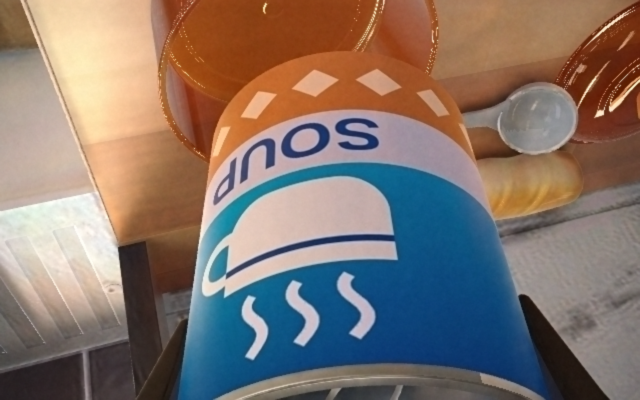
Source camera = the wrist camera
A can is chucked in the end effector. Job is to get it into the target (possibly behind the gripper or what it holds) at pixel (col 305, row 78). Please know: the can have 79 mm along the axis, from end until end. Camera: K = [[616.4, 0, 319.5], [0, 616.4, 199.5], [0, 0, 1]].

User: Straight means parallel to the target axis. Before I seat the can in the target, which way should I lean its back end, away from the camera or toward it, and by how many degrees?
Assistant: Away from the camera, by 9 degrees.
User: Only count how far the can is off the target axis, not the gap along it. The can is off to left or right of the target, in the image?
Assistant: Left
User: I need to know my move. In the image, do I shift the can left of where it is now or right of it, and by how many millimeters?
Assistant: Right of it, 0.7 mm
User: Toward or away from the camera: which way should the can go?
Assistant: Away from the camera
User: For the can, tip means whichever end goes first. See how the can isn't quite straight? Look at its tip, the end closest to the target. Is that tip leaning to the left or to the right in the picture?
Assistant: Right
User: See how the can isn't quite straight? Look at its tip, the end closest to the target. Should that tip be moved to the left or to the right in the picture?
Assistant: Left
